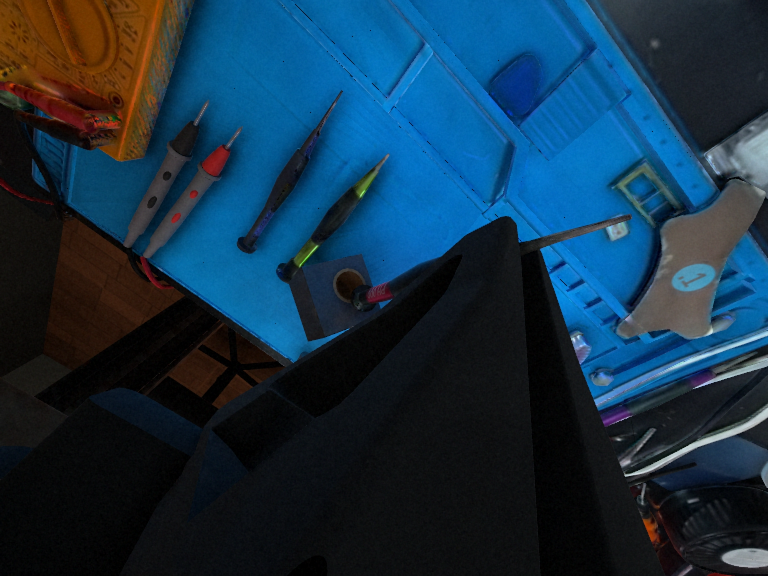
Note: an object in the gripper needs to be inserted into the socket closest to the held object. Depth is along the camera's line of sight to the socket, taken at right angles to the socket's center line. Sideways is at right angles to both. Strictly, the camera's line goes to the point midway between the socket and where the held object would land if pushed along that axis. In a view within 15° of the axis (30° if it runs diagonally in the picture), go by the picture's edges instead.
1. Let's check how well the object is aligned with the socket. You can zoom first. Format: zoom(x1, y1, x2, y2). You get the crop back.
zoom(300, 250, 420, 370)
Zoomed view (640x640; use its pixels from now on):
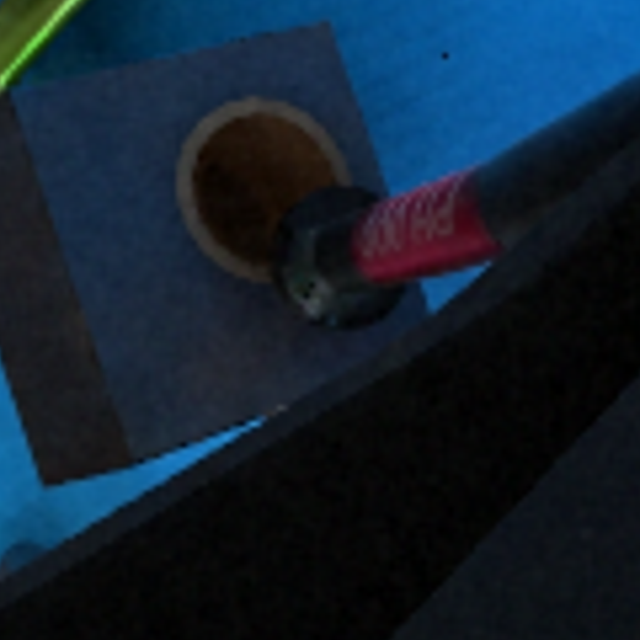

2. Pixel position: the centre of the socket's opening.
(268, 189)

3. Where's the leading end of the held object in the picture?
(330, 261)

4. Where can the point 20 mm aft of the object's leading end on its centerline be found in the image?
(410, 237)

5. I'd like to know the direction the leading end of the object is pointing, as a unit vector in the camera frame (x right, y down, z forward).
[-0.44, 0.15, 0.89]

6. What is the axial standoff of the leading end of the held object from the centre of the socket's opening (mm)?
3.6 mm

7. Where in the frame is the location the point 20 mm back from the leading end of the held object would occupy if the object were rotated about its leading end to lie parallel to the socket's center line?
(418, 220)

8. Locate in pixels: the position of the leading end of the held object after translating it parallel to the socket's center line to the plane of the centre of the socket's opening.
(317, 267)

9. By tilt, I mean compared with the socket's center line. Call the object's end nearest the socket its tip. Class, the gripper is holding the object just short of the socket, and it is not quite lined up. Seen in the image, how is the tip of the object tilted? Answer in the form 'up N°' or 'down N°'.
up 2.8°

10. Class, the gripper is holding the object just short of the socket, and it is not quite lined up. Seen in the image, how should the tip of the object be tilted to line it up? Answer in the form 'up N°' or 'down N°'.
down 2.8°

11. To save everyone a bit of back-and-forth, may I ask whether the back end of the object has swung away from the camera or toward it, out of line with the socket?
Toward

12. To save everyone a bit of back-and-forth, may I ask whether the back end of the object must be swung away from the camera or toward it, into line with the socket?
Away
